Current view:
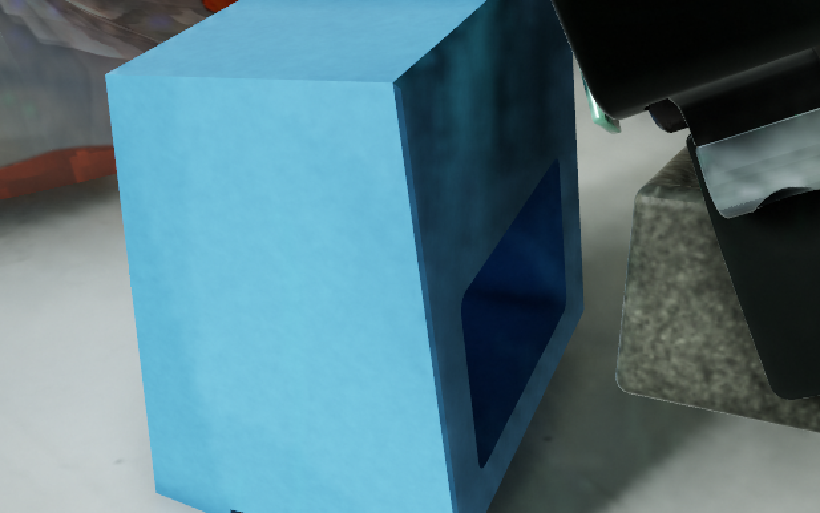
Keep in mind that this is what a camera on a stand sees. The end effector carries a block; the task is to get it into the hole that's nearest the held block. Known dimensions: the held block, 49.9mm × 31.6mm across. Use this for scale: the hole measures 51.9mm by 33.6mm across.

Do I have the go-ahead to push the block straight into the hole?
Not yet. Swing the block's rear end 3° up in the image, pivoting on its leading end. Twist it 14° counterclockwise, as seen from its rear end. Shift the block 11.5 mm down in the image and 1.4 mm away from the camera. Then push it straight in.
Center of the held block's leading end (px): (656, 248)
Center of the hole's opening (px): (522, 303)
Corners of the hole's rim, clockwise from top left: (558, 153), (566, 305), (480, 475), (459, 300)
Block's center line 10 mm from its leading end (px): (719, 258)
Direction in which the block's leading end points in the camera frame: [-0.91, -0.16, 0.39]
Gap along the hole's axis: 22.2 mm
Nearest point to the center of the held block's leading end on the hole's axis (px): (650, 318)
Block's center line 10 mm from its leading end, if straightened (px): (719, 254)
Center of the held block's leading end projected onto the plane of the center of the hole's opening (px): (526, 237)
